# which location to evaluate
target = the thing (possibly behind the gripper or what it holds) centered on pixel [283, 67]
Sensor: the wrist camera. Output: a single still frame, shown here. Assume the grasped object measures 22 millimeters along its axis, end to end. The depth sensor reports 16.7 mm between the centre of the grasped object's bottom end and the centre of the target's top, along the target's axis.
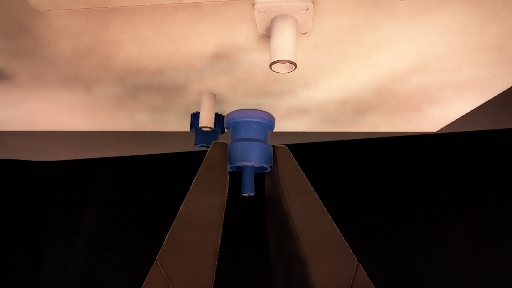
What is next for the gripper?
Tilt the grasped object's rear end 3° away from the viewer, pivoting on its leading end. Shift the grasped object 9.2 mm to the right and 2.2 mm away from the viewer. Then slide it straight on.
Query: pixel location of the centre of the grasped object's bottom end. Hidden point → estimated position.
(250, 117)
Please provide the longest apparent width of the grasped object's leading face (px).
51 px
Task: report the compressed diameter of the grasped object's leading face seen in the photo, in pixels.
18 px
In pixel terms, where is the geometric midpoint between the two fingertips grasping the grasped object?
(251, 148)
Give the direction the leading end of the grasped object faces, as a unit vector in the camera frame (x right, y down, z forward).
[0.02, -0.96, 0.27]
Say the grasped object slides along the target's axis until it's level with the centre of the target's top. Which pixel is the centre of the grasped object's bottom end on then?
(252, 63)
